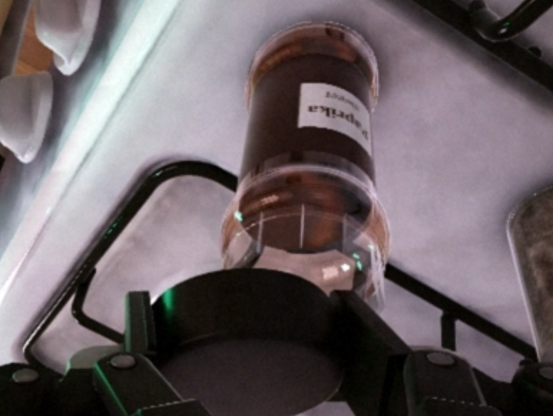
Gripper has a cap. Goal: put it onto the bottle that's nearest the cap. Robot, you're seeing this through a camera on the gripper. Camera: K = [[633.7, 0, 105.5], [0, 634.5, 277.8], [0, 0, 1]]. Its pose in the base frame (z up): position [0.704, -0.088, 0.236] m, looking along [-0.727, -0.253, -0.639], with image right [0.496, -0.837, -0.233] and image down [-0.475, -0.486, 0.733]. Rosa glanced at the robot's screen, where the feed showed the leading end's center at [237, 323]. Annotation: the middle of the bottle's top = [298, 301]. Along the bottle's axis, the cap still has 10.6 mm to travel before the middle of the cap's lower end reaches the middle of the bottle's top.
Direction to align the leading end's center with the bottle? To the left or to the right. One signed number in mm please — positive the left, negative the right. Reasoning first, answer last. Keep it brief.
Leading end at [237, 323], bottle at [298, 301]
Gap along the axis ≈ 10.6 mm
Pushed straight on, it lands at [240, 294]
Its miss has a component of 57.9 px to the left
Scale that way ≈ 3.7 px/mm
Offset = 57.9 / 3.7 = 15.6 mm
=> -15.6
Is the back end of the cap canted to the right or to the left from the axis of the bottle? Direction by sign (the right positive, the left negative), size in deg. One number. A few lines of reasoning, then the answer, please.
Leading end at [237, 323]
10 mm back along its center line: [240, 355]
If it were straight, that would be at [233, 353]
The difference has a component of 7.1 px to the right
At about 3.92 px/mm, that's 7.1 / 3.92 = 1.8 mm
Its back end leans asin(1.8 / 10) = 10° that way, so its leading end points to the left
=> 10
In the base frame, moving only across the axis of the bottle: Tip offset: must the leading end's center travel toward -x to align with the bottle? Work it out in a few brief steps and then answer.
Move to the right ≈ 15.6 mm, along [0.62, -0.79, 0.00]
Move away from the viewer ≈ 1.0 mm, along [-0.79, -0.62, 0.00]
x: 15.6 × 0.62 + 1.0 × -0.79 = 8.9 mm
=> no
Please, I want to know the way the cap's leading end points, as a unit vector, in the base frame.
[-0.03, 0.20, -0.98]
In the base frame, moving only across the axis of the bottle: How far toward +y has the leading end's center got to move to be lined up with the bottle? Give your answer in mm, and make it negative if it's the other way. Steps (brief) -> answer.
Move to the right ≈ 15.6 mm, along [0.62, -0.79, 0.00]
Move away from the viewer ≈ 1.0 mm, along [-0.79, -0.62, 0.00]
y: 15.6 × -0.79 + 1.0 × -0.62 = -12.9 mm
=> -12.9
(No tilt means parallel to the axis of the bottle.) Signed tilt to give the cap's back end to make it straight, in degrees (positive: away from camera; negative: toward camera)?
-6°
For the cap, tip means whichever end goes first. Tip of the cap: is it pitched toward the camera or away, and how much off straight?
Toward, 6°
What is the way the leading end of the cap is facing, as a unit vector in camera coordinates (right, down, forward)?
[0.04, -0.80, 0.60]
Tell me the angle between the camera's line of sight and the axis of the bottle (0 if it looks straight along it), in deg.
49
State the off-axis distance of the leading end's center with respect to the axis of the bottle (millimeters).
15.7
